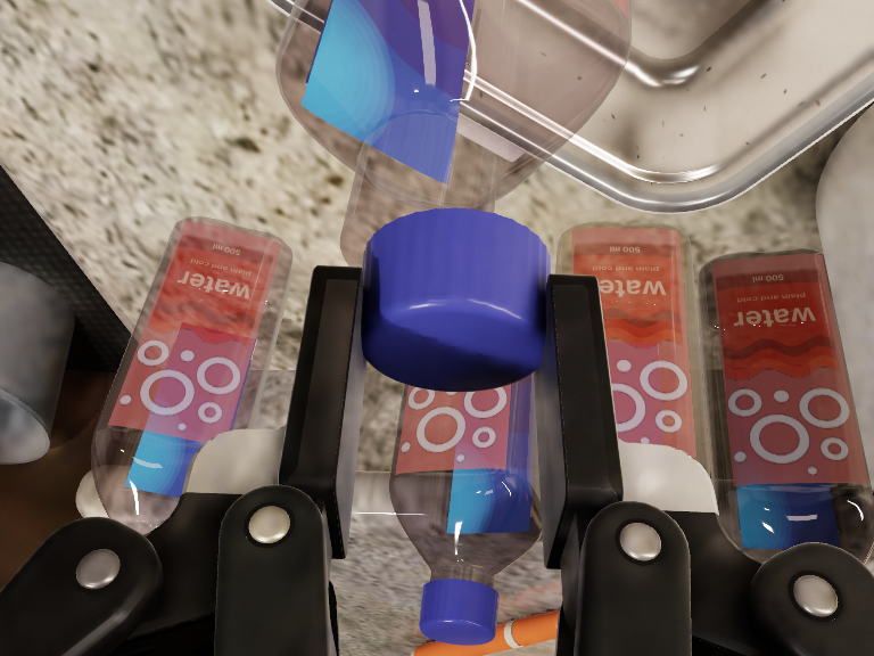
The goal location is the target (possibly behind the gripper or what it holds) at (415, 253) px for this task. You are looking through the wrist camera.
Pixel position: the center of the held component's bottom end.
(456, 265)
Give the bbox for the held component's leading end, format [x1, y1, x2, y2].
[363, 207, 550, 312]
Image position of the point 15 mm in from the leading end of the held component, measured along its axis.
(453, 345)
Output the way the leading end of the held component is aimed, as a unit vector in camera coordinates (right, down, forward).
[0.04, -0.87, 0.49]
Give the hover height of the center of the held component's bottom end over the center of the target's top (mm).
3.1 mm
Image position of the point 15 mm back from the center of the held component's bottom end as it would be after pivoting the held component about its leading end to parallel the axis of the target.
(447, 339)
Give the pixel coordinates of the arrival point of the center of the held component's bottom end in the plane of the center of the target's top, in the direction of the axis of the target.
(458, 250)
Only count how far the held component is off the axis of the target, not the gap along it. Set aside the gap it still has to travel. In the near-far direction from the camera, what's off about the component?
It's too near the camera.
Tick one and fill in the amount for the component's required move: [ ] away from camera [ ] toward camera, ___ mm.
Away from camera, 2.4 mm
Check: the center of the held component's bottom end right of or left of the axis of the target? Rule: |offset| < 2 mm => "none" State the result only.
right
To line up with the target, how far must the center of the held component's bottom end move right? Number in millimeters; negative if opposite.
-7.1
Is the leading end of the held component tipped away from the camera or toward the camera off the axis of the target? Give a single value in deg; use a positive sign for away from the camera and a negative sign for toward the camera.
-6
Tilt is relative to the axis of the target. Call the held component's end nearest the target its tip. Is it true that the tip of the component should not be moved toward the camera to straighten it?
Yes
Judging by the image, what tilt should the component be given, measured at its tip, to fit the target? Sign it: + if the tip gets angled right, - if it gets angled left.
4°
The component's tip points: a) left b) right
a
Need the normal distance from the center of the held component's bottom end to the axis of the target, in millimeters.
7.5 mm
